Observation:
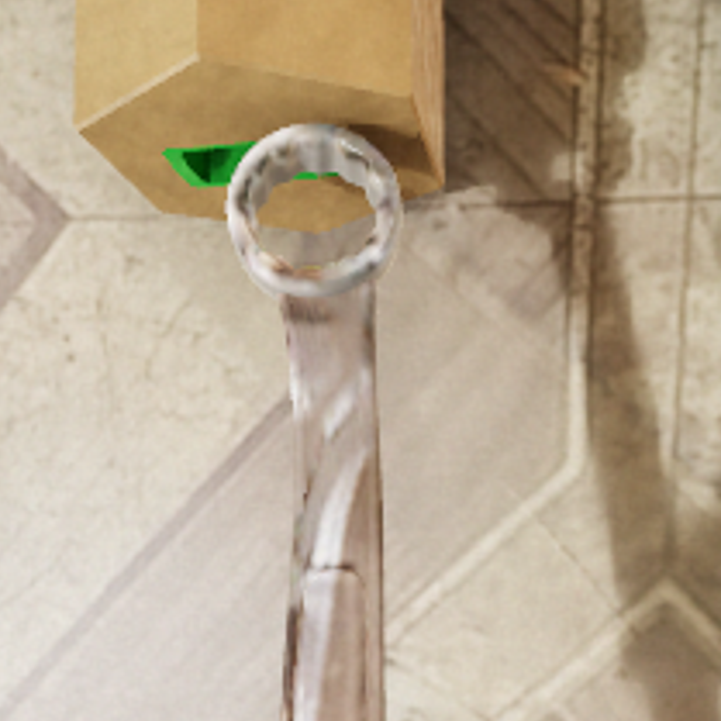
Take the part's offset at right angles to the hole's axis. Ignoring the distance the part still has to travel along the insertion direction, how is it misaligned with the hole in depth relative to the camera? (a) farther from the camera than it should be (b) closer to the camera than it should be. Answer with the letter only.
b

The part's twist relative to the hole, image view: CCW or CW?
CW

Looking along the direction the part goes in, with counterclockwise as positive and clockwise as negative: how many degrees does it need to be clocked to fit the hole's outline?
12°

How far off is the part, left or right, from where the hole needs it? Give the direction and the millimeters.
6.5 mm right

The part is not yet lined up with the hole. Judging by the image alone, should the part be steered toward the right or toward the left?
Toward the left

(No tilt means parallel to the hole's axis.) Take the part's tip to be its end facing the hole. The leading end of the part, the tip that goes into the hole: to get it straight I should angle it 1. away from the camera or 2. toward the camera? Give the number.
2

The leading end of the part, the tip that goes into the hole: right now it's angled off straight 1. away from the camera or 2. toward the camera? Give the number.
1

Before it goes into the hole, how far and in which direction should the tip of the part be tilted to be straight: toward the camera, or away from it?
3° toward the camera
